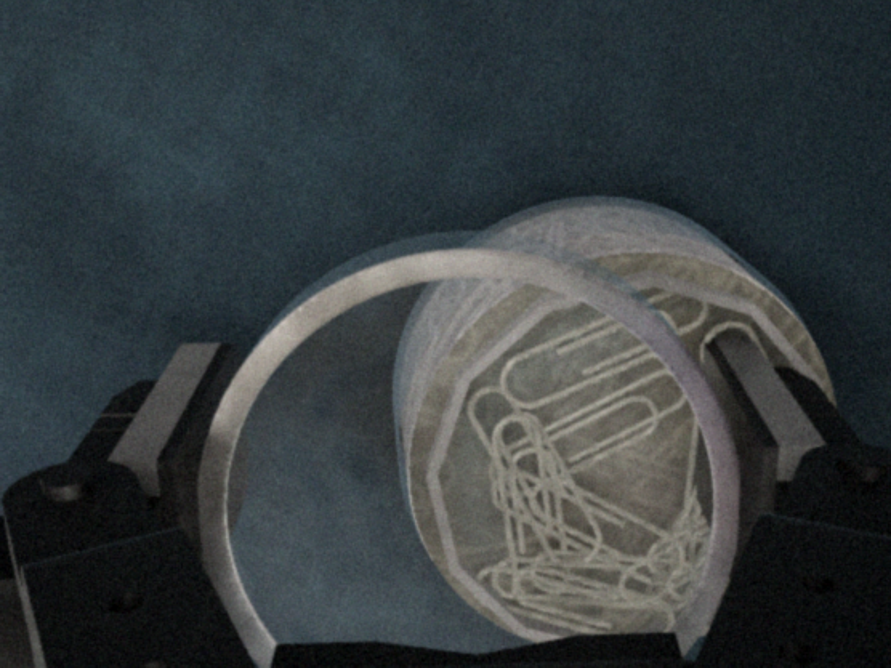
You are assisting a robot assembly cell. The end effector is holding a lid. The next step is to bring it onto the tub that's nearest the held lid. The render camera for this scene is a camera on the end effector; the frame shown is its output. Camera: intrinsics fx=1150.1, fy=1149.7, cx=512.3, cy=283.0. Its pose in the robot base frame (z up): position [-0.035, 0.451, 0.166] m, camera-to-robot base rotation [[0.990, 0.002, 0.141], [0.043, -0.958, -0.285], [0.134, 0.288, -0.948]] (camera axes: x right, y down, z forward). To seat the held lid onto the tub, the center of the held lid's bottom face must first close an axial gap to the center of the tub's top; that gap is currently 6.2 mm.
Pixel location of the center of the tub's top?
(635, 476)
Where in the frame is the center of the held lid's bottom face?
(471, 476)
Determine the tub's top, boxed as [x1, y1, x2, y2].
[427, 277, 832, 656]
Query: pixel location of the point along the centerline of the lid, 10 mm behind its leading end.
(472, 510)
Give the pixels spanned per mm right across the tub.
7.6
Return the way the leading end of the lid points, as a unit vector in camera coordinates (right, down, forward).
[-0.05, -0.22, 0.97]
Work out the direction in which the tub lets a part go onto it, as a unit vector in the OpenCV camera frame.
[-0.13, -0.29, 0.95]
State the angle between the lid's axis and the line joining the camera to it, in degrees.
22°
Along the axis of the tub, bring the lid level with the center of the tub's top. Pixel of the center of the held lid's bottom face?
(466, 454)
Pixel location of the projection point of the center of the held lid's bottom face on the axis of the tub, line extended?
(647, 498)
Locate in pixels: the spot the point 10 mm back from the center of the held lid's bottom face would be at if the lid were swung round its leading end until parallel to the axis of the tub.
(479, 515)
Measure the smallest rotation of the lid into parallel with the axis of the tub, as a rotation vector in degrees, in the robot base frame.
[4, 5, 0]
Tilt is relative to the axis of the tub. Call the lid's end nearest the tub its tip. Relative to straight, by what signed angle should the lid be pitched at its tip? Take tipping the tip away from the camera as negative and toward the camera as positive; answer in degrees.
+5°
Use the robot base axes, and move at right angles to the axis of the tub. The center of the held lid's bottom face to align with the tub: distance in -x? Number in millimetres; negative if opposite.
-22.4
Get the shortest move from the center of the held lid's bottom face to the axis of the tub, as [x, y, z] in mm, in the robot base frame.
[22.4, -3.6, 0.0]
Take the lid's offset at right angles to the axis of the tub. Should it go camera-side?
No.
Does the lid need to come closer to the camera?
No.
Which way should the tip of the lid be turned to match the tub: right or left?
Left
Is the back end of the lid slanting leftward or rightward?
It slants leftward.
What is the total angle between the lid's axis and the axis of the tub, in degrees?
6°
